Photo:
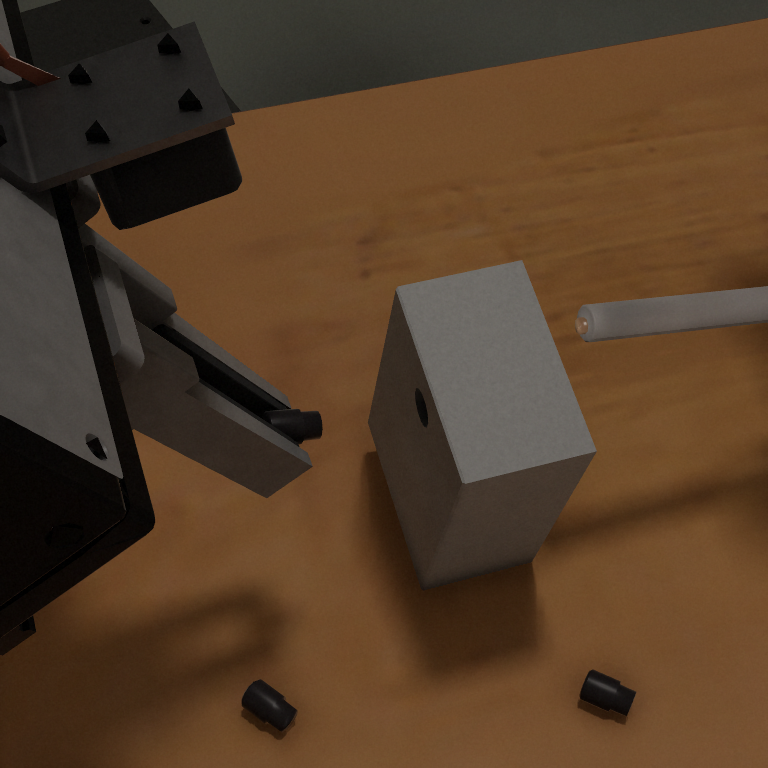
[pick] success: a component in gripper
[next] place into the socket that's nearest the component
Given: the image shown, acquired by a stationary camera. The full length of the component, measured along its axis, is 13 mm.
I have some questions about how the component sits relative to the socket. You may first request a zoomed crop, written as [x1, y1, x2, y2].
[220, 320, 460, 560]
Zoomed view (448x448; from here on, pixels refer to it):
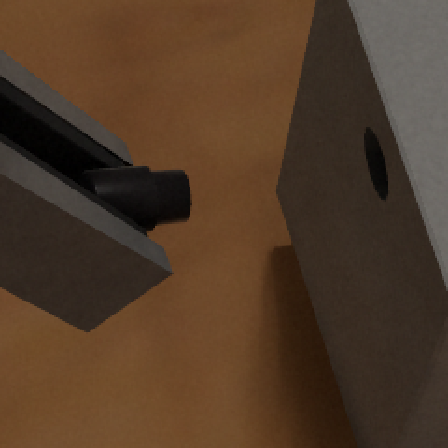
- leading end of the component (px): (182, 195)
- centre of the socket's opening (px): (376, 163)
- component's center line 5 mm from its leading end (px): (143, 198)
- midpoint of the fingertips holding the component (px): (101, 233)
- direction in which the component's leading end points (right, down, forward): [0.93, -0.07, 0.37]
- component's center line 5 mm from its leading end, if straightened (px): (142, 204)
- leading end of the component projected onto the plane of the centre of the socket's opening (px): (374, 151)
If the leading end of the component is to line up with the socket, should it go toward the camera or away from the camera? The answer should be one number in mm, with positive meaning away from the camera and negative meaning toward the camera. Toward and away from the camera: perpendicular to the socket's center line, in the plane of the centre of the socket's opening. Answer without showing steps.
0.8
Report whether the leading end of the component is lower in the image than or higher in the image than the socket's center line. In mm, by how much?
higher, 1.6 mm
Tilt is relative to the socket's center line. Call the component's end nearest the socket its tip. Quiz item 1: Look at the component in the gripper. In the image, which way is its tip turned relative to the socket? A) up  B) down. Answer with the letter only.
B
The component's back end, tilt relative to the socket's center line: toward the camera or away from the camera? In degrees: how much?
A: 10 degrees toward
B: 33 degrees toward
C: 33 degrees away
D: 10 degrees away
A
